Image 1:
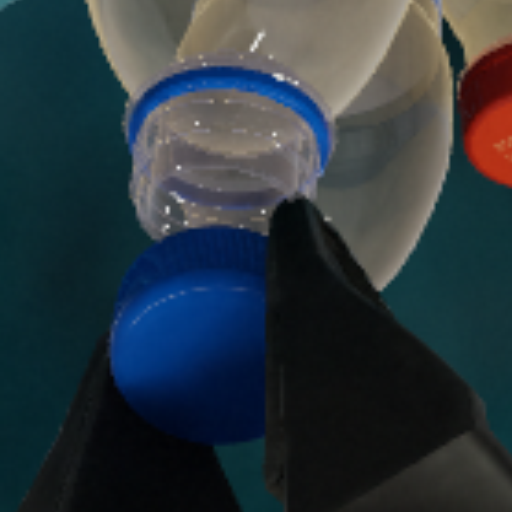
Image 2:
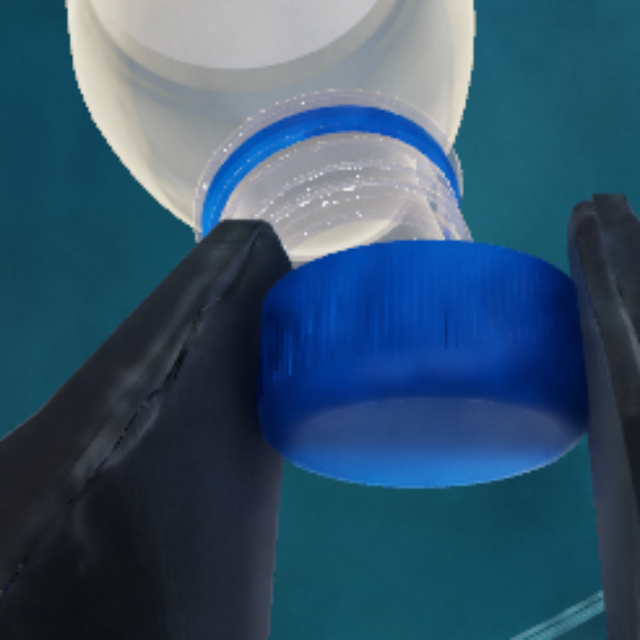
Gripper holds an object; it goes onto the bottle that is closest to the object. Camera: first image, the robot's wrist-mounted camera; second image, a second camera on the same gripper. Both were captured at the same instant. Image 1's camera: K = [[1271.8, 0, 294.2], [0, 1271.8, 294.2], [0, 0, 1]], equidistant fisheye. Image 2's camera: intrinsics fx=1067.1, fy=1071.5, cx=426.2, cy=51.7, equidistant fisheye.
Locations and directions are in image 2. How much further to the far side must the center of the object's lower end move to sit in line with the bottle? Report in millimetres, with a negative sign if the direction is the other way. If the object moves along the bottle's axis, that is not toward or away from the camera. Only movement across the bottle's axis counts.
6.7
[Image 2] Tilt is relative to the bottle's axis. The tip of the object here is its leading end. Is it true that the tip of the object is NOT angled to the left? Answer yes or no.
yes
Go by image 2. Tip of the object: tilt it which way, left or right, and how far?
17° to the left
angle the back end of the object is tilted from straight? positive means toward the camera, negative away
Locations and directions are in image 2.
-15°
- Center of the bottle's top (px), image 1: (220, 216)
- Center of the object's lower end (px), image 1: (220, 314)
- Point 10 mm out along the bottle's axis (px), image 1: (214, 274)
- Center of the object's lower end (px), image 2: (423, 318)
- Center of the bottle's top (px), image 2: (360, 300)
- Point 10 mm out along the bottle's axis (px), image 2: (383, 368)
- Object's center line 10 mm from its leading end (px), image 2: (425, 416)
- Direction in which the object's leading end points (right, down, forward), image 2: [-0.02, -0.77, 0.64]
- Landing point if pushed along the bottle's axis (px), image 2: (393, 241)
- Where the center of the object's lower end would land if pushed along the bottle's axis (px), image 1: (226, 250)
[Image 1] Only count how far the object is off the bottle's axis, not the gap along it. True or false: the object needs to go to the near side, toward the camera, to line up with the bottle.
True
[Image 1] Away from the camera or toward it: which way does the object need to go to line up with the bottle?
toward
